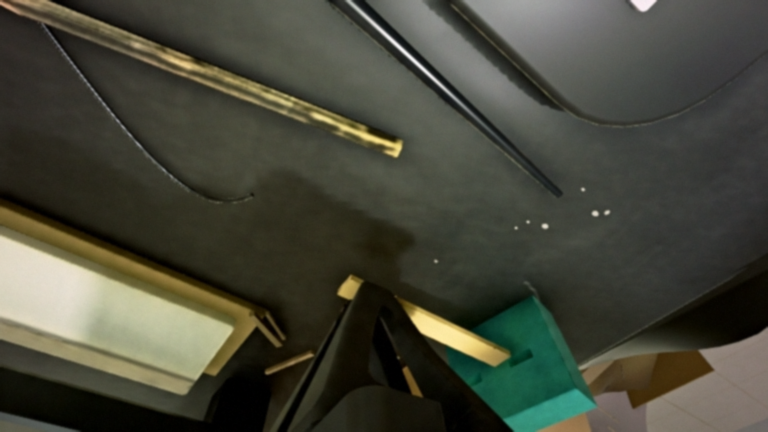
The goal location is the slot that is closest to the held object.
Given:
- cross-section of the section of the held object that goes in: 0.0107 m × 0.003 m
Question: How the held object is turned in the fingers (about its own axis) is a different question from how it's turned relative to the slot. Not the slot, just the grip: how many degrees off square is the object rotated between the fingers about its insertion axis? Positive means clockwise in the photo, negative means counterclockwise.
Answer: 5°
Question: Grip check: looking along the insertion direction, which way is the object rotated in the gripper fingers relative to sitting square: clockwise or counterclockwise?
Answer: Clockwise
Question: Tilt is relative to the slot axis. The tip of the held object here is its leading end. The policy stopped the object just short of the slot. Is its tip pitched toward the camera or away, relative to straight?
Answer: Its tip is pitched toward the camera.
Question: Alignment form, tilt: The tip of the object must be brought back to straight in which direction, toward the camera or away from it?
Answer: The tip must be brought back 13° away from the camera.
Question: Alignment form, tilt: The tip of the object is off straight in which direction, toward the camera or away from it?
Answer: The tip is off straight by 13° toward the camera.
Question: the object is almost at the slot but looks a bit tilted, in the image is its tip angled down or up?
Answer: its tip is angled up.
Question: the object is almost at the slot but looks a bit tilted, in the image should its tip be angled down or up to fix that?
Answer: its tip should be angled down.
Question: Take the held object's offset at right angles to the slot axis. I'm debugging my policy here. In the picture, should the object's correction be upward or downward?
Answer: Upward
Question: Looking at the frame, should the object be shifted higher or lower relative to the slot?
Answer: Higher
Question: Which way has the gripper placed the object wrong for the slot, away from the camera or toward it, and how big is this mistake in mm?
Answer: Away from the camera, 6.6 mm.
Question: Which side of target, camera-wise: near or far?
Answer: Far.
